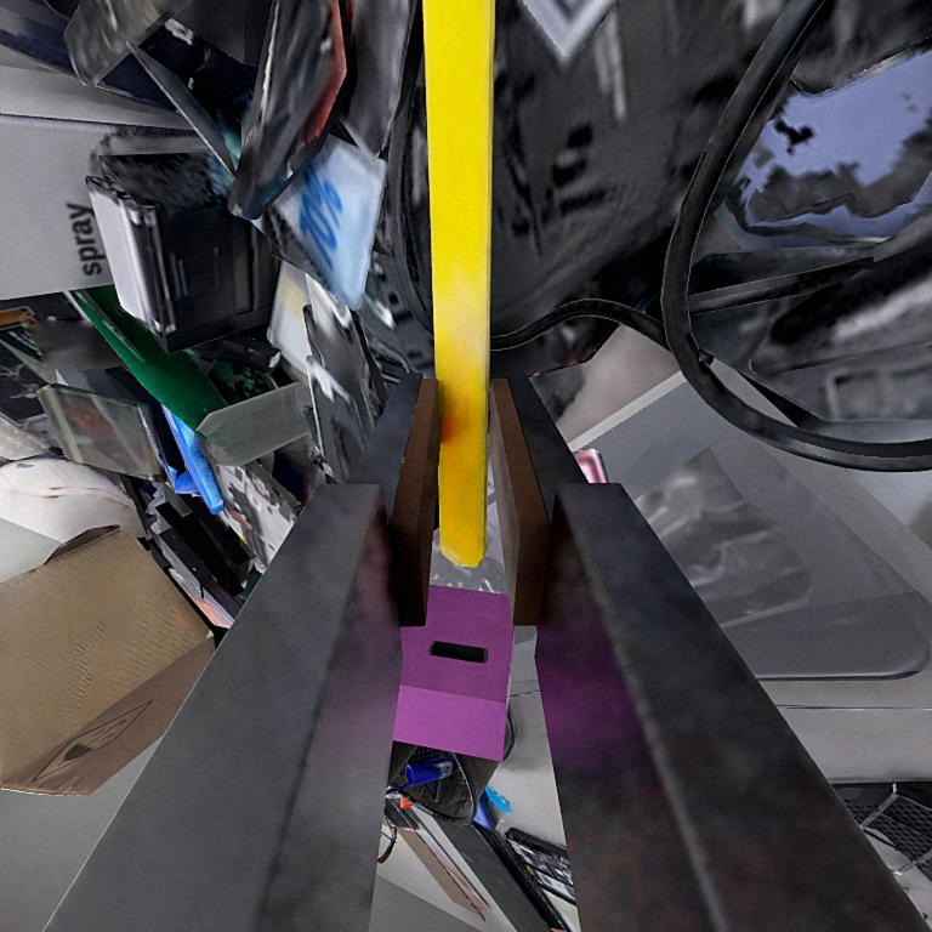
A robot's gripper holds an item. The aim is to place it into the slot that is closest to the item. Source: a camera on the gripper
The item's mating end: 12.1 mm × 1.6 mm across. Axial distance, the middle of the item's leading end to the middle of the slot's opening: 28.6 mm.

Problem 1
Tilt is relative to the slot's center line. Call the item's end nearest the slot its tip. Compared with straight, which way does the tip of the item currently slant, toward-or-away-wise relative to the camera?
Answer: Toward the camera
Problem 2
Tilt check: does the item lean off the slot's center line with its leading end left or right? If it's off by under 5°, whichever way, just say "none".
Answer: none
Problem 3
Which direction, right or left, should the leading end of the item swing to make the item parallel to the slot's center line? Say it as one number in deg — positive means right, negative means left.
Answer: 1
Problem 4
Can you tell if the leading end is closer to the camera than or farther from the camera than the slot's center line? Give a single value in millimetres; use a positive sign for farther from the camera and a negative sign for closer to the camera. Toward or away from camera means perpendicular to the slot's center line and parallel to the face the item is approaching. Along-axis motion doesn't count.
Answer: 4
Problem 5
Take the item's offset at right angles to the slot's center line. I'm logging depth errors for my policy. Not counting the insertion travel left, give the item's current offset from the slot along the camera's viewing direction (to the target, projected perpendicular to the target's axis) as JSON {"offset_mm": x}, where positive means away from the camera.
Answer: {"offset_mm": 4}
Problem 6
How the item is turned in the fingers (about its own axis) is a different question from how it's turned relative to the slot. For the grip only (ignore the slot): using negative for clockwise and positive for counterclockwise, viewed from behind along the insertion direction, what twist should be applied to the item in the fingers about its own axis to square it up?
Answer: 27°
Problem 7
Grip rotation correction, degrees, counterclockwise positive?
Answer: +27°
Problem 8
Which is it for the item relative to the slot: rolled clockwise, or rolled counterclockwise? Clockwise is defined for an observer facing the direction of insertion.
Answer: Clockwise
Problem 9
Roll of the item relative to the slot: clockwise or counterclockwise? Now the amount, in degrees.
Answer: Clockwise, 15°
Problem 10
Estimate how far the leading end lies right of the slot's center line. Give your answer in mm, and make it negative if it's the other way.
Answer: 2
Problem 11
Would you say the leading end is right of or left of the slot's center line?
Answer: Right
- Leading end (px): (461, 566)
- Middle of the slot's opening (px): (458, 652)
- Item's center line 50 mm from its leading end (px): (458, 366)
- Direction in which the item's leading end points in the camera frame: [0.01, 0.86, 0.51]
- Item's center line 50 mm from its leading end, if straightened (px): (454, 369)
